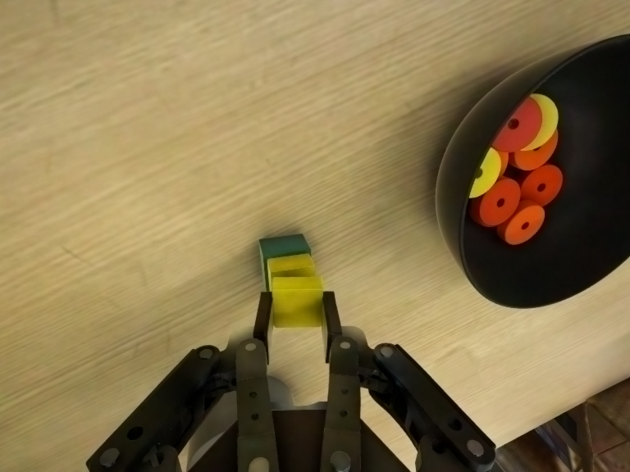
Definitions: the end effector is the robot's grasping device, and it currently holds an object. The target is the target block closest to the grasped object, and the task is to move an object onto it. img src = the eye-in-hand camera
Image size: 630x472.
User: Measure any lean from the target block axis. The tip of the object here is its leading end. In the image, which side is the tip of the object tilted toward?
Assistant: Right
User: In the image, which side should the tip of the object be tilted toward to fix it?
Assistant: Left
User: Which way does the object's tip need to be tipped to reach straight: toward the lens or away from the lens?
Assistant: Away from the lens, by 7°.
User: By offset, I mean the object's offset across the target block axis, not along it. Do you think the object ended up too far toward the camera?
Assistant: Yes
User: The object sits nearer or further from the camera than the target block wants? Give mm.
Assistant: Nearer, 5 mm.
